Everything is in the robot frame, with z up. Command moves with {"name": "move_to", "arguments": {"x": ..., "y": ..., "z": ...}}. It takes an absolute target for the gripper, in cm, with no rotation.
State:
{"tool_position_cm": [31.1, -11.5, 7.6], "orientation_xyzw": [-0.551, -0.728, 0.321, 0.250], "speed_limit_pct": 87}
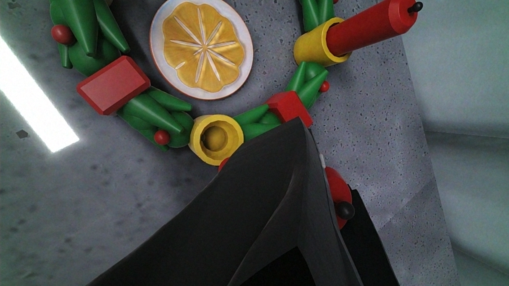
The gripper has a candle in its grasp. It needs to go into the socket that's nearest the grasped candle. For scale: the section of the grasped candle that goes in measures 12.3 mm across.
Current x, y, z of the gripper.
[31.1, -11.5, 7.6]
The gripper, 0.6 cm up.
{"name": "move_to", "arguments": {"x": 31.1, "y": -11.5, "z": 8.2}}
